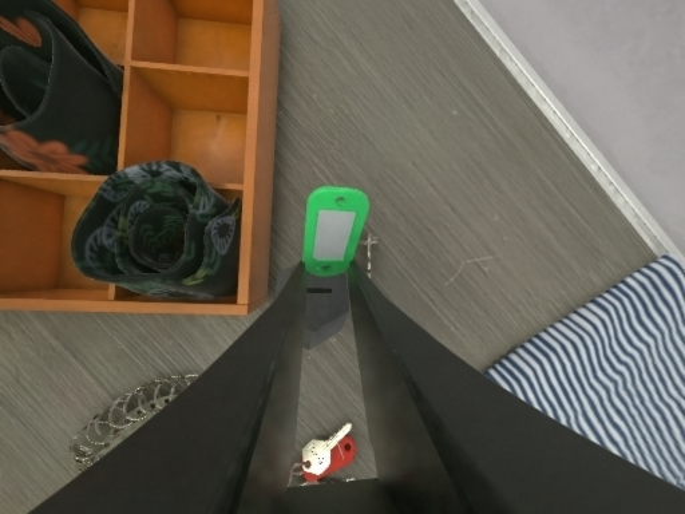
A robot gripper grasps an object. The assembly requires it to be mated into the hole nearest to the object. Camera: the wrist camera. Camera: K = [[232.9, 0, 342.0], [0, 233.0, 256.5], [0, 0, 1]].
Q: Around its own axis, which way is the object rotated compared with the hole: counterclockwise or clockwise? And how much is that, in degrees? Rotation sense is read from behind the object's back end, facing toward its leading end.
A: Counterclockwise, 1.8°
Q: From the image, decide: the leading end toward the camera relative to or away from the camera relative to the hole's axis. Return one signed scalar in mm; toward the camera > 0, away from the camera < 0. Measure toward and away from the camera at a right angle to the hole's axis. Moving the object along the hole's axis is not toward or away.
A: 5.3
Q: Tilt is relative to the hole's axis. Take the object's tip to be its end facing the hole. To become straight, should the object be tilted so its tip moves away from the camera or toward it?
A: It should be tilted so its tip moves away from the camera.
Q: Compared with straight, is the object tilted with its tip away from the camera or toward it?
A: It's tilted with its tip toward the camera.
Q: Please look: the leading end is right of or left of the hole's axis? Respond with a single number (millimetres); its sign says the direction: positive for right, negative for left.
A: 5.1
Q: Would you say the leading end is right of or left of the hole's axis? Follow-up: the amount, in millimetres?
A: Right, 5.1 mm
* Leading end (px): (324, 274)
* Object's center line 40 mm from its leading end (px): (337, 211)
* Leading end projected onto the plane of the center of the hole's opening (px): (319, 299)
